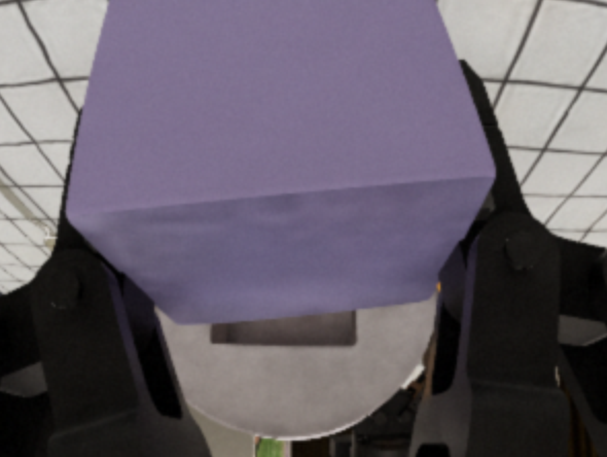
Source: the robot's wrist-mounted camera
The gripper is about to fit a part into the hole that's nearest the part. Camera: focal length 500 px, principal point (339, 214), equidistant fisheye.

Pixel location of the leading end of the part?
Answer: (292, 211)

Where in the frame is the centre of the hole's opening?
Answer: (284, 280)

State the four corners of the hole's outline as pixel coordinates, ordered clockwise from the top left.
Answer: (220, 220), (354, 221), (357, 346), (209, 343)

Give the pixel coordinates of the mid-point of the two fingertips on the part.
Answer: (279, 89)

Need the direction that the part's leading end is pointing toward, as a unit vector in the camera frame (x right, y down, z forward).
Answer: [-0.03, 0.46, 0.89]

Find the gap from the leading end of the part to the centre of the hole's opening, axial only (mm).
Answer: 81.3 mm

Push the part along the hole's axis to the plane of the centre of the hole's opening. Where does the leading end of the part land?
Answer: (305, 314)

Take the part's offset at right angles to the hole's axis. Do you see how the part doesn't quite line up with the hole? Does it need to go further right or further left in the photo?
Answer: It needs to go further left.

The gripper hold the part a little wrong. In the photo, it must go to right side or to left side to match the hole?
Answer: Left side

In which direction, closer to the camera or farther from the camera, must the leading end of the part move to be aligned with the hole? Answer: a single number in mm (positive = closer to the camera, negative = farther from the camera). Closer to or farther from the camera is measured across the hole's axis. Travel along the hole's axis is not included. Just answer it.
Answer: -14.2

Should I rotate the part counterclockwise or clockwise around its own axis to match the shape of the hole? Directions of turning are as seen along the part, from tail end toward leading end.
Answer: clockwise

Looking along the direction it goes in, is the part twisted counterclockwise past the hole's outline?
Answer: Yes.

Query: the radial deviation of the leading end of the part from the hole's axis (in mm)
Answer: 15.1 mm
